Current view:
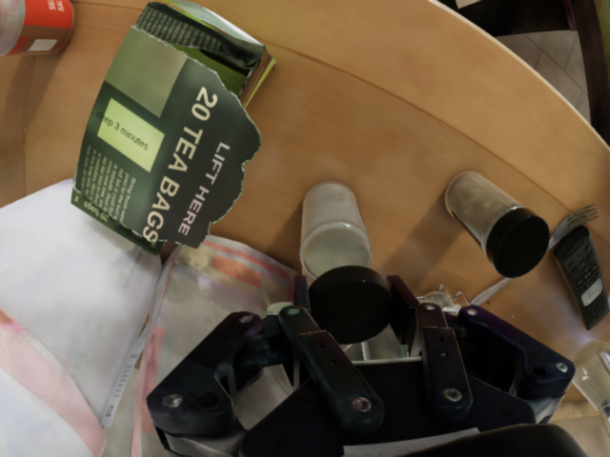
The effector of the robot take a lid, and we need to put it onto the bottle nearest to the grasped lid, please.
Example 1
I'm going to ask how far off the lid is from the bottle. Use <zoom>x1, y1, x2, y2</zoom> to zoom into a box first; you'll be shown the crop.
<zoom>260, 200, 410, 350</zoom>
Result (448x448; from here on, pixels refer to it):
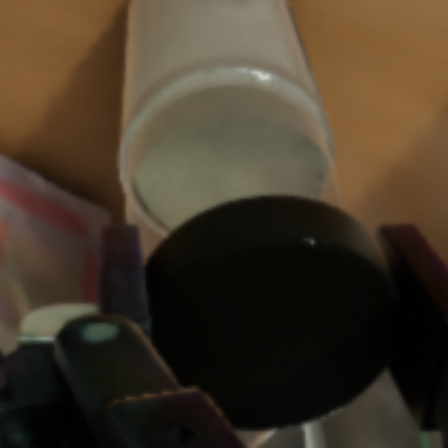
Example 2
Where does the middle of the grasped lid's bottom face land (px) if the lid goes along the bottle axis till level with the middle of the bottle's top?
[250, 208]
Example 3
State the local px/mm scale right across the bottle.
5.1
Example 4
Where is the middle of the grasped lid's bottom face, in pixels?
[263, 298]
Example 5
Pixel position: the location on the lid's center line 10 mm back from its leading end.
[270, 336]
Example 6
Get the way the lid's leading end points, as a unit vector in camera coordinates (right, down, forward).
[-0.01, -0.46, 0.89]
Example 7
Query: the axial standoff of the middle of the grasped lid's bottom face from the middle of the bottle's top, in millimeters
28.3
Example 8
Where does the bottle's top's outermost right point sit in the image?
[336, 152]
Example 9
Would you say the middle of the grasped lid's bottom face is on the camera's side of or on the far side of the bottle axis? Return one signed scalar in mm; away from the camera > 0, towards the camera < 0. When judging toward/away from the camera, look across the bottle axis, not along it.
+10.2
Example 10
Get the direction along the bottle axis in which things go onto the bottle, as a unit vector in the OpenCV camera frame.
[0.02, -0.46, 0.89]
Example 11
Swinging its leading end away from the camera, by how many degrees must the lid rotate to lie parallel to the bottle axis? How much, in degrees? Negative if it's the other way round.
0
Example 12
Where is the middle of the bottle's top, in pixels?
[228, 168]
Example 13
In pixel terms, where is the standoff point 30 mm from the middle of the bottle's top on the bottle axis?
[240, 262]
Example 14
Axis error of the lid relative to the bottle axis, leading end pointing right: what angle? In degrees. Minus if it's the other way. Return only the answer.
-1
